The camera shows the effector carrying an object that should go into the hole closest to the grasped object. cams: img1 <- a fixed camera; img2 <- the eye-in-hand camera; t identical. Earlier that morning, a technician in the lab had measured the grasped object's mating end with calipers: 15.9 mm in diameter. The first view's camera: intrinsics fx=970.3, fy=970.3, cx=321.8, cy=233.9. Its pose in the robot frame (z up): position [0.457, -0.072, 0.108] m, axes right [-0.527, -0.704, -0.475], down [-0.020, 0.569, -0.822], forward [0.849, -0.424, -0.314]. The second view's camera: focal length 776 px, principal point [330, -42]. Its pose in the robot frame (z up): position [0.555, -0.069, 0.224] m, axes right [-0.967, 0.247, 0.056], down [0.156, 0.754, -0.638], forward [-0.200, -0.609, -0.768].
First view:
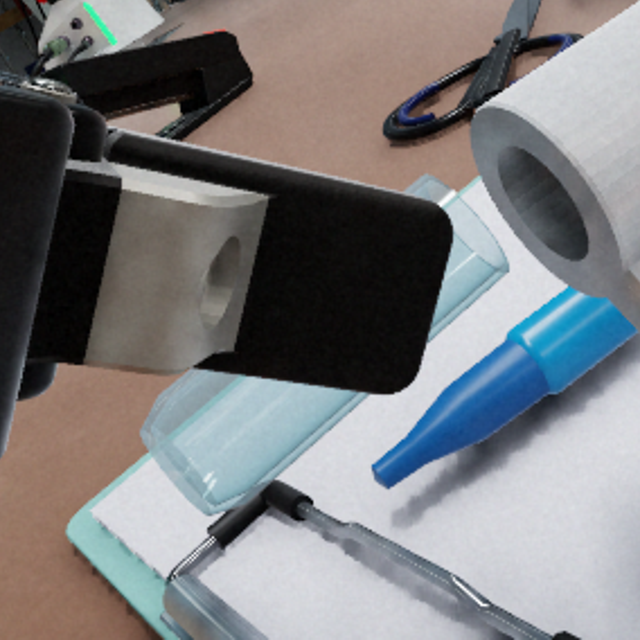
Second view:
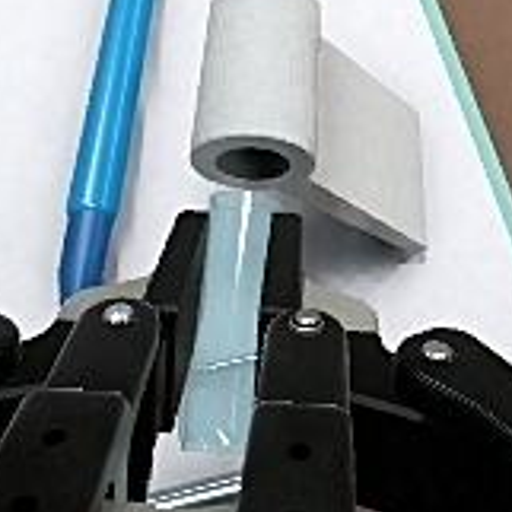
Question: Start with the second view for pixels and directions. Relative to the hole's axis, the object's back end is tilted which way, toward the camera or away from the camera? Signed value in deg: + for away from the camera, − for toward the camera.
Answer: 7.6

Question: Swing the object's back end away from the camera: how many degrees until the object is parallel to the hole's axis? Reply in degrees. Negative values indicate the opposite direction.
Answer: -7.6

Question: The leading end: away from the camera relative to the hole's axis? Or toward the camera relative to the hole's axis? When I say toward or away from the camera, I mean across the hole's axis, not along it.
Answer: toward

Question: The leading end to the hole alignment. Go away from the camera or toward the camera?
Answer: away

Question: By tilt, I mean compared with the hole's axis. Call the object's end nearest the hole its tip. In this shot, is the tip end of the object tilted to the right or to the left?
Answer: It's tilted to the right.

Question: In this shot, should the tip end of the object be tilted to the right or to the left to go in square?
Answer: It should be tilted to the left.

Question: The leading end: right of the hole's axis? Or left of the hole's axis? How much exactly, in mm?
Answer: left, 0.7 mm

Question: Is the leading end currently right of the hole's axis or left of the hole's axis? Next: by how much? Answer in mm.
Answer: left, 0.7 mm
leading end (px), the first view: [464, 224]
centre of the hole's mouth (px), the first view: [541, 204]
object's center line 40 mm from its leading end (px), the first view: [209, 443]
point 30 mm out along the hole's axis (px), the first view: [343, 341]
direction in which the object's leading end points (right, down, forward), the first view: [0.76, -0.64, 0.11]
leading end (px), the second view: [246, 201]
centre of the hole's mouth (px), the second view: [252, 164]
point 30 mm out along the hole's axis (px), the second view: [241, 306]
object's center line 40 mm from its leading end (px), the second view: [221, 420]
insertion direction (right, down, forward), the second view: [0.01, -0.77, 0.64]
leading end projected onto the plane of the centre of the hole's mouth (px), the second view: [250, 157]
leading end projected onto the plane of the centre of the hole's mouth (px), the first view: [528, 180]

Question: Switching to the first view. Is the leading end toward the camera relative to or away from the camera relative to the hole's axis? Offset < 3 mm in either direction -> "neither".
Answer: neither
